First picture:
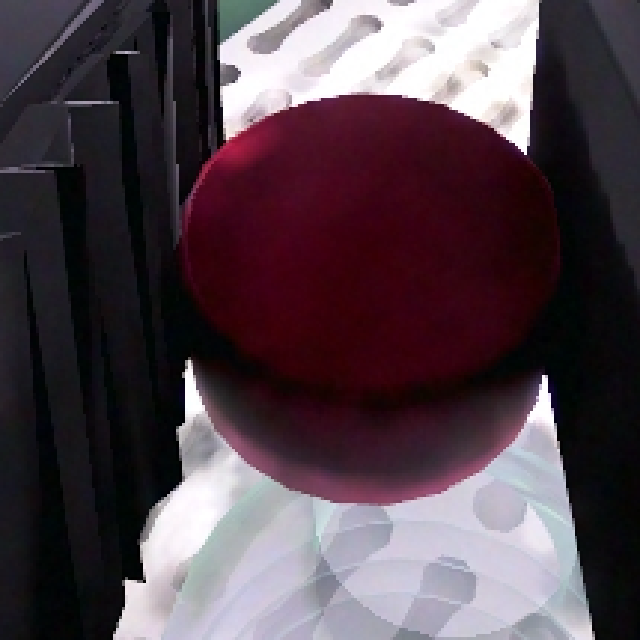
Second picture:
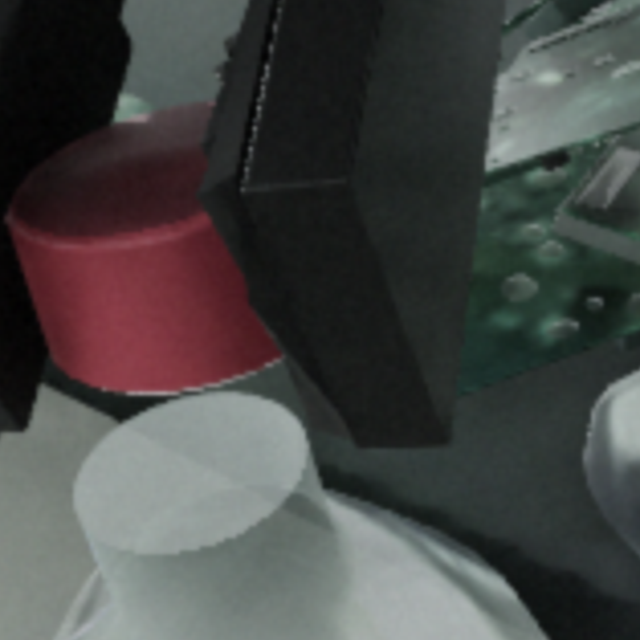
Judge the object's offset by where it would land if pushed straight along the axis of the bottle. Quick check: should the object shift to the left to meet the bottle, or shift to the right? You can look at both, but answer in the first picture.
It should shift to the right.
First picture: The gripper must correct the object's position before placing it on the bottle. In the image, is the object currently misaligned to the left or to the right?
To the left
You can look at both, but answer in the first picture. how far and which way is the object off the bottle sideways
6.9 mm left
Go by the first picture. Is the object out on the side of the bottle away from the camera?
Yes
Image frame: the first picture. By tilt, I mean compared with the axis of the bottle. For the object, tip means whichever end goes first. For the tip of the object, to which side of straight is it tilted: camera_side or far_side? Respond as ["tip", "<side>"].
["tip", "far_side"]
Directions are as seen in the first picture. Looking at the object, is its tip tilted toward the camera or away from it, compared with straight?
away
